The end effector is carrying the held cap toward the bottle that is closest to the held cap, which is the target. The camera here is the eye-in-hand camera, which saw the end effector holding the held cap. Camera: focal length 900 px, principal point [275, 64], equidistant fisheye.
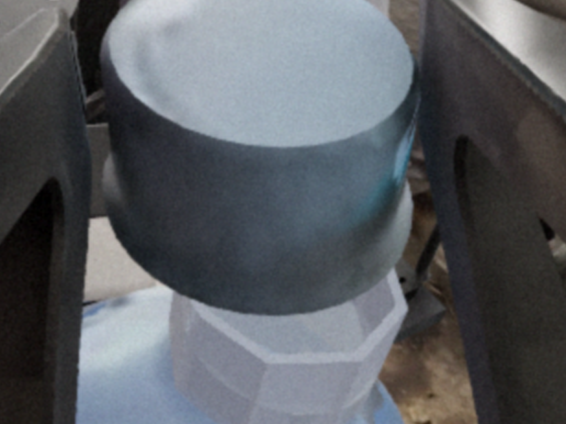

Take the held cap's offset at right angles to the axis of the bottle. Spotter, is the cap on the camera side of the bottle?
Yes
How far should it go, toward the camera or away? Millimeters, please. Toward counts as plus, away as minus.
-2.4 mm
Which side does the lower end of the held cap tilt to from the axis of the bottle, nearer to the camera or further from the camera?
further
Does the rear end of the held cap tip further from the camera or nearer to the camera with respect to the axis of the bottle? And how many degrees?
nearer, 6°
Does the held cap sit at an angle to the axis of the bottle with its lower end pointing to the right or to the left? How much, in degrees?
right, 5°
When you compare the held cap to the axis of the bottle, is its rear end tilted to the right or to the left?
left
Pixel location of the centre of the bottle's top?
[297, 275]
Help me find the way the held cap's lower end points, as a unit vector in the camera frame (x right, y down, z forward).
[-0.09, 0.79, 0.61]
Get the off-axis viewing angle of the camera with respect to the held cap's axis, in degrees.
44°
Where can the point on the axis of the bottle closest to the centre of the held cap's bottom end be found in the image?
[322, 198]
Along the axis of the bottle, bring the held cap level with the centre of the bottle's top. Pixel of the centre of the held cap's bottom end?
[237, 273]
